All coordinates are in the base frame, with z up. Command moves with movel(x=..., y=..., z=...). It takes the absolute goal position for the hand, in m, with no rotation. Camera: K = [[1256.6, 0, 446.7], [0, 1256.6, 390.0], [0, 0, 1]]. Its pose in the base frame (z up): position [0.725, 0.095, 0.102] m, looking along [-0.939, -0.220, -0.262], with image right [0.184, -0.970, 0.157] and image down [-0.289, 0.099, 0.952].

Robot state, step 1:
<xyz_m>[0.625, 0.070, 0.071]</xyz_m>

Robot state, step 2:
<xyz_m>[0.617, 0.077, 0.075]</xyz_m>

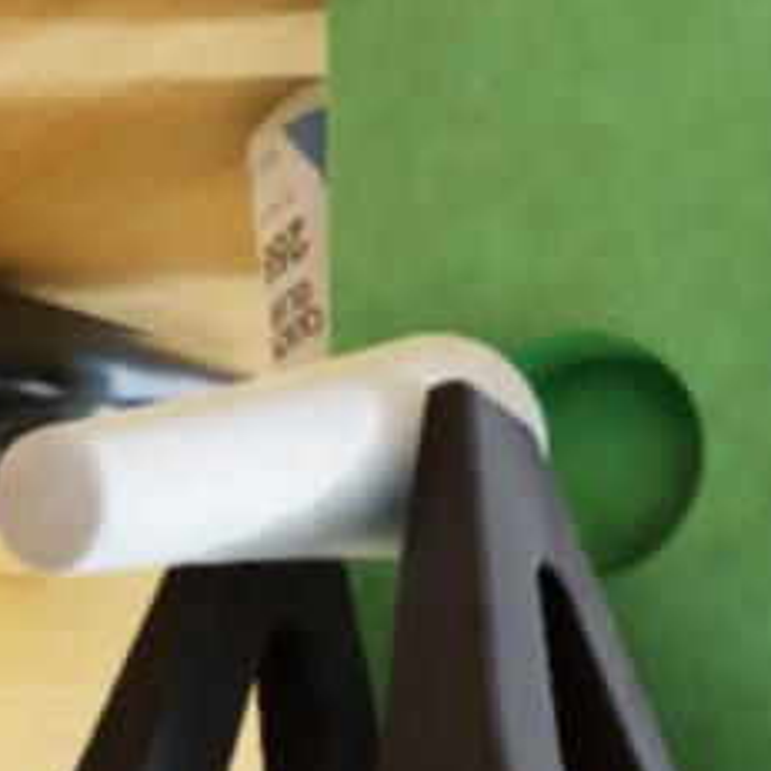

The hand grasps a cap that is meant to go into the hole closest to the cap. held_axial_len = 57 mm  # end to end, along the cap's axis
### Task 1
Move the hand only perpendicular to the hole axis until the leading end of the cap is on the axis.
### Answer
movel(x=0.622, y=0.070, z=0.075)
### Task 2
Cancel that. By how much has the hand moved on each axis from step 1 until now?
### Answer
[-0.008, 0.007, 0.004]
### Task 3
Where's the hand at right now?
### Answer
[0.617, 0.077, 0.075]
